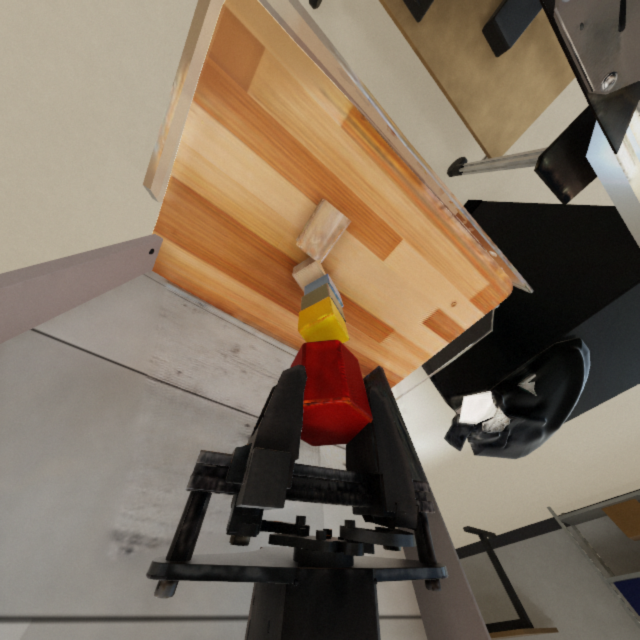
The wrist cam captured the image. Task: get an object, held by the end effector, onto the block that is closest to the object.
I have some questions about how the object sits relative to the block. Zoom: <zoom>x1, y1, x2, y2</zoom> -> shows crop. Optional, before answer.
<zoom>220, 280, 390, 450</zoom>
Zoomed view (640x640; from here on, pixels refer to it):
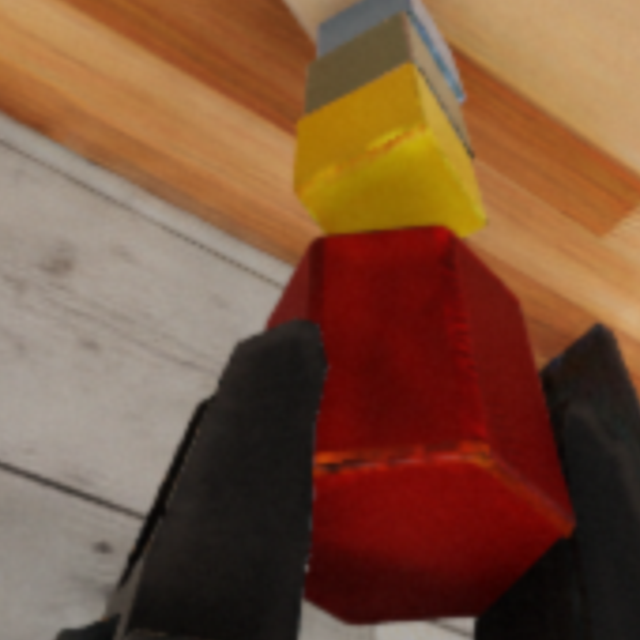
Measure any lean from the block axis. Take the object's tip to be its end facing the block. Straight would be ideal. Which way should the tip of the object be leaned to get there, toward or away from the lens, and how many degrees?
Away from the lens, 3°
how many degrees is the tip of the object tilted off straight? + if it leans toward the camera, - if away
+3°
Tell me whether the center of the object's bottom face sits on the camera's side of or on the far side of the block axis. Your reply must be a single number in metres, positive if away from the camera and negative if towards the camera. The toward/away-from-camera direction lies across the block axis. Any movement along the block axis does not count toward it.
0.002
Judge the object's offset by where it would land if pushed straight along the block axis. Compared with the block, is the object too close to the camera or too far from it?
Too far
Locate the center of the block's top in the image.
[392, 211]
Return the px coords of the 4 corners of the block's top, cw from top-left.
[290, 192], [426, 123], [490, 228], [362, 288]
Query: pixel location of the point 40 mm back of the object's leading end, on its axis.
[407, 545]
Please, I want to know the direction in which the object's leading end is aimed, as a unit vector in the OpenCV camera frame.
[-0.03, -0.56, 0.83]
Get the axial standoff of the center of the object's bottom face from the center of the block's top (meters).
0.026 m
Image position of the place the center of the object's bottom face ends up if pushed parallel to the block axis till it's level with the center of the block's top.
[383, 220]
